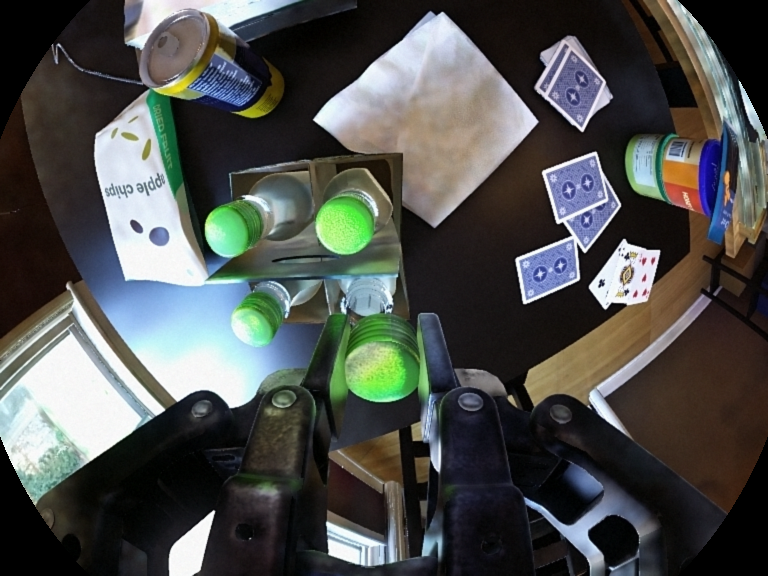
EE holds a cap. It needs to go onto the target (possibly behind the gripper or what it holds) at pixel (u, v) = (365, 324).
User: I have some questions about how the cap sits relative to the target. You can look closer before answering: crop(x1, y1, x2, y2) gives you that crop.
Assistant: crop(270, 210, 470, 410)
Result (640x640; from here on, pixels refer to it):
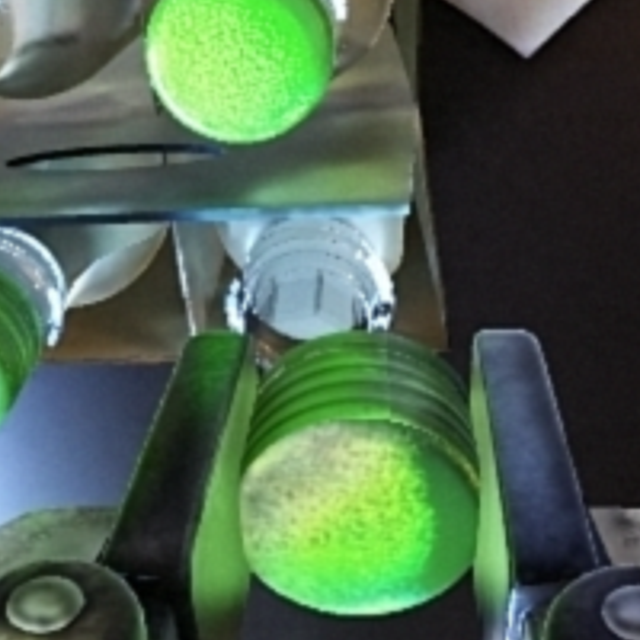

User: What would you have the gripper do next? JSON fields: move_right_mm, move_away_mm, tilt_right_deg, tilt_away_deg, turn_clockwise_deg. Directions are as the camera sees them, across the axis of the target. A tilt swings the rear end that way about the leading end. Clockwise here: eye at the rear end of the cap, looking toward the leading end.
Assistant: {"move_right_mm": -7.3, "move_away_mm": 13.5, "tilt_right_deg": 1, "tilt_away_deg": 2, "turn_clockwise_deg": 0}
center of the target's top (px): (305, 367)
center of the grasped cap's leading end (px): (359, 429)
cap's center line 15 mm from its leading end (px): (360, 512)
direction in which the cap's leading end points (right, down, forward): [0.00, -0.38, 0.93]
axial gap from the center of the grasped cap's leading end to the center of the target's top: 35 mm
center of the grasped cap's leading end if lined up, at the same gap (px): (294, 518)
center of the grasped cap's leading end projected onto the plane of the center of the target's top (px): (356, 290)
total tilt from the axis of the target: 2°
